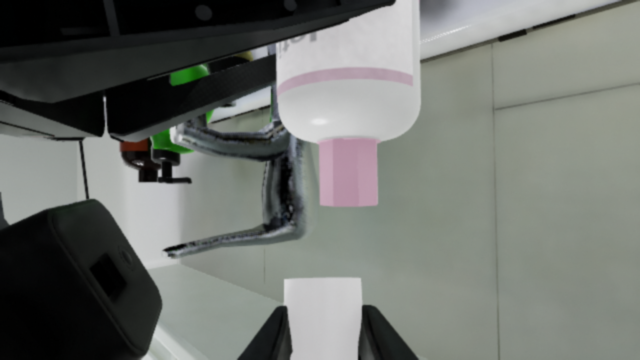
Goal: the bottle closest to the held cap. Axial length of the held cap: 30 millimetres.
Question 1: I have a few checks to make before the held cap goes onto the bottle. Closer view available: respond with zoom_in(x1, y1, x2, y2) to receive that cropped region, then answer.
zoom_in(220, 100, 480, 360)
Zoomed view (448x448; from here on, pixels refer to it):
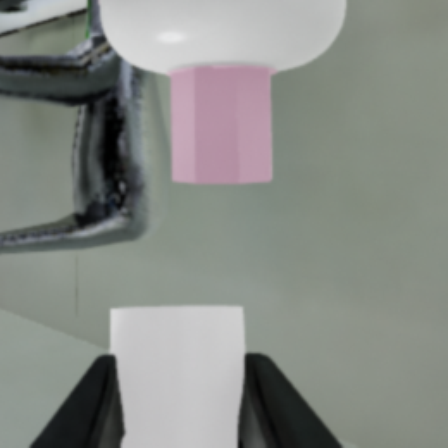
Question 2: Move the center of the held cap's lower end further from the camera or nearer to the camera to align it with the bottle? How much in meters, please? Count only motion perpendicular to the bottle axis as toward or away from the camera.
Can't tell exactly from this view: somewhere between 0.0120 m nearer and 0.0050 m further. A closer look or another angle would help.
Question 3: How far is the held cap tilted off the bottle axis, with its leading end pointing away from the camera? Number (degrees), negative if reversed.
18
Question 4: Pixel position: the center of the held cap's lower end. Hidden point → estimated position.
(176, 308)
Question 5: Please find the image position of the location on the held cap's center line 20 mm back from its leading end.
(179, 433)
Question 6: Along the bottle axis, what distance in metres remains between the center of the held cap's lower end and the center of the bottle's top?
0.0229 m
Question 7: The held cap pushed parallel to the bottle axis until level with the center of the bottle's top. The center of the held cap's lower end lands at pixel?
(174, 181)
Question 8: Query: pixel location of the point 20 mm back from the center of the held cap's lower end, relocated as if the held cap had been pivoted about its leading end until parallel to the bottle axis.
(178, 420)
